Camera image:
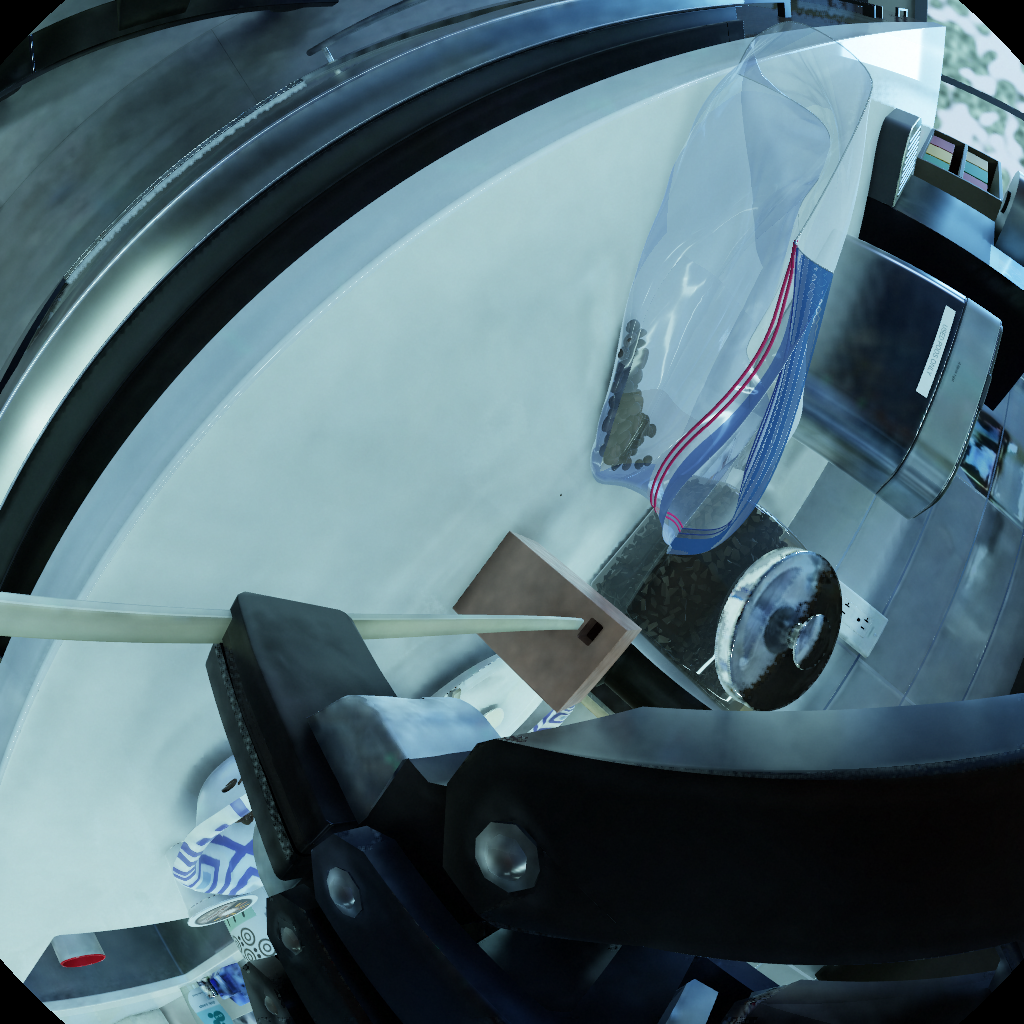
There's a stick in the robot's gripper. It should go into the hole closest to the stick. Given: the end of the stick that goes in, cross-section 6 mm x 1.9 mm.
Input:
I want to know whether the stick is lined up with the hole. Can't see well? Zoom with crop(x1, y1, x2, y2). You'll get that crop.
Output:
crop(540, 570, 640, 670)
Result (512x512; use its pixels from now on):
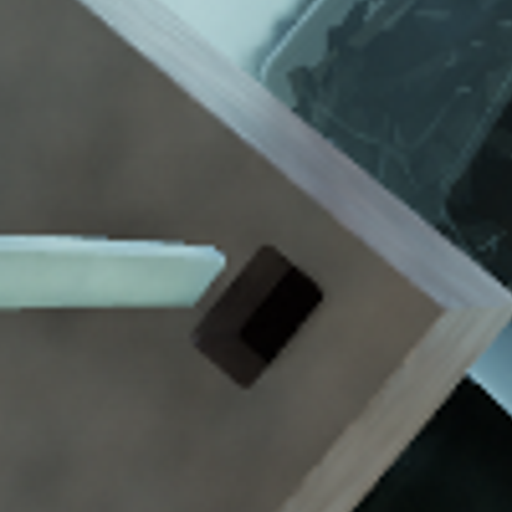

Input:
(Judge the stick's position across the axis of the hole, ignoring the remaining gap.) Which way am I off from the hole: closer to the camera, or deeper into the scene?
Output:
Deeper into the scene.

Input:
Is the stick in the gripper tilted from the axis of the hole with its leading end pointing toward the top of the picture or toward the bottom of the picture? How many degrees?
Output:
up, 2 degrees

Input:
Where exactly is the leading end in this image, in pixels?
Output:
[202, 275]

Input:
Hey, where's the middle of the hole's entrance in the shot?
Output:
[256, 316]

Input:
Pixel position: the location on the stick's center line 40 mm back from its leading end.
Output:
[36, 292]

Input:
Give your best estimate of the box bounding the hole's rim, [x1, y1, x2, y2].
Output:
[185, 240, 327, 392]

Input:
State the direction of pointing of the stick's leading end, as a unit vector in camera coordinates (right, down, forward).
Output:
[0.44, 0.19, 0.88]

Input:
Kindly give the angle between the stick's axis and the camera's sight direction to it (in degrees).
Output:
18 degrees

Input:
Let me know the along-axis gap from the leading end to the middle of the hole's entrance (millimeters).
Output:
4.1 mm

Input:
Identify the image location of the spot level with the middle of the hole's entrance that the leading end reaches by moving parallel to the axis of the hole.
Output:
[217, 275]
